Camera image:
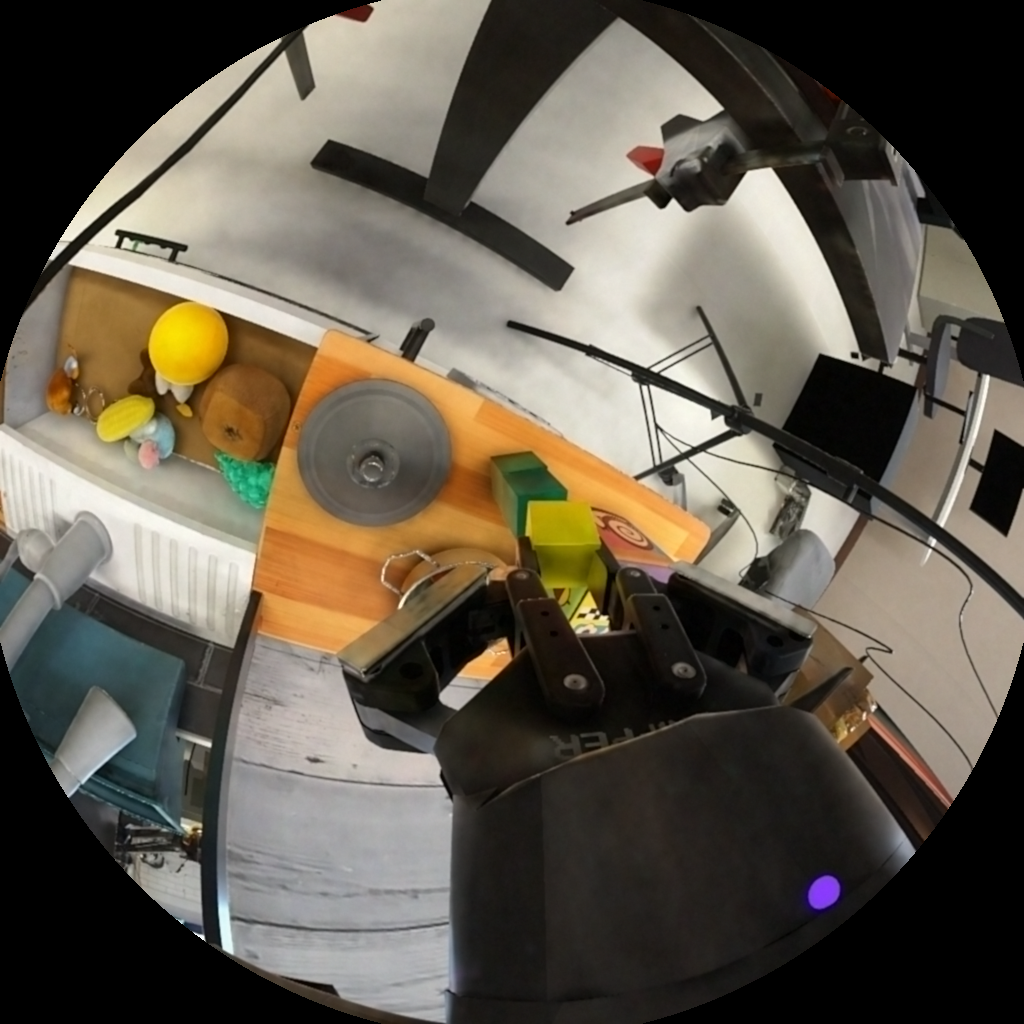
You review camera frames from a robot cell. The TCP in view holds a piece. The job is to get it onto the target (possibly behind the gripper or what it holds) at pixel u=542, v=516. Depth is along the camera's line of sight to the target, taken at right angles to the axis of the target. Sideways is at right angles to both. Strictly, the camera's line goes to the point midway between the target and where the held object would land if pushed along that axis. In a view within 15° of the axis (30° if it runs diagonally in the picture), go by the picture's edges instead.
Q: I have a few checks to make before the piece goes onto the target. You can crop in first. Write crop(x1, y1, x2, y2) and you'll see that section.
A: crop(480, 420, 650, 590)
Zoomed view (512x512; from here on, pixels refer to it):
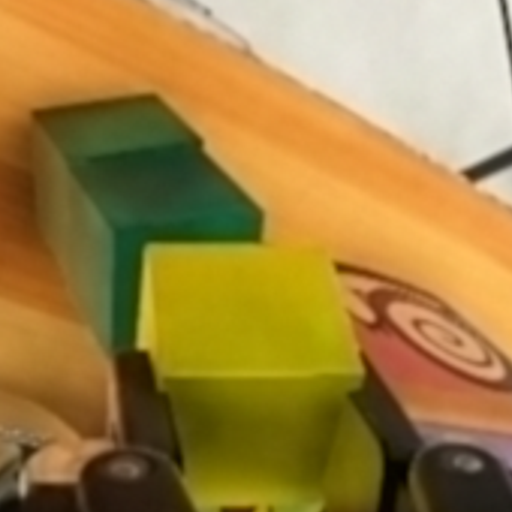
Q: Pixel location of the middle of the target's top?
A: [188, 290]
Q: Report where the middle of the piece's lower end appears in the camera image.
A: [227, 313]
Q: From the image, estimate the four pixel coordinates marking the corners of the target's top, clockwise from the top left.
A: [112, 230], [267, 209], [254, 344], [110, 369]
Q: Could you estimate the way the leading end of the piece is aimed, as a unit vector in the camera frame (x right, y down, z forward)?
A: [-0.03, -0.66, 0.75]
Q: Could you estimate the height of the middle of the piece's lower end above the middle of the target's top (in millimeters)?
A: 20.1 mm
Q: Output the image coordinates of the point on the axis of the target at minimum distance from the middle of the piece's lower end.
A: [231, 348]
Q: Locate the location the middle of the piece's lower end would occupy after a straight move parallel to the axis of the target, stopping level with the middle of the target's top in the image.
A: [183, 257]
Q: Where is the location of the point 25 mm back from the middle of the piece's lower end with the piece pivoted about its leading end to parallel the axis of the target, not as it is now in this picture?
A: [293, 399]
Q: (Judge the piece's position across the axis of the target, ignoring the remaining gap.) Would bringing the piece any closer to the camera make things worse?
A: Yes
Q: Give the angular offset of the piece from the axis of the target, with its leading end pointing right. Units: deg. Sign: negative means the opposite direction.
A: 19
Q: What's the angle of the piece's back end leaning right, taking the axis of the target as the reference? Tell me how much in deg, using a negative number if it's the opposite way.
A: -19
